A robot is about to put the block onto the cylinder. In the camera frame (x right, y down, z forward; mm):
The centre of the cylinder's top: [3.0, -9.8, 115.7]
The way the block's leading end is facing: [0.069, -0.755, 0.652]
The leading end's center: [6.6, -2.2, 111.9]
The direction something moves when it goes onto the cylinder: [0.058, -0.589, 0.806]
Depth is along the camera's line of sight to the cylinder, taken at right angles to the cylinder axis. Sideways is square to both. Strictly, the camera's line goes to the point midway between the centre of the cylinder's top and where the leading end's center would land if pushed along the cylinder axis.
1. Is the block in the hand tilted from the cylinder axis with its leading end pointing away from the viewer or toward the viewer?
Toward
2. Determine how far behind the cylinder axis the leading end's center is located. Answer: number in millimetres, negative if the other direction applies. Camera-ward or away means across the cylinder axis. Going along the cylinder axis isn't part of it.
+3.8
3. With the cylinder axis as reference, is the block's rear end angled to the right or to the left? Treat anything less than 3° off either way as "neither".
neither
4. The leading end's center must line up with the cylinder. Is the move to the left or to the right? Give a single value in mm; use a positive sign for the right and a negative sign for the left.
-4.1
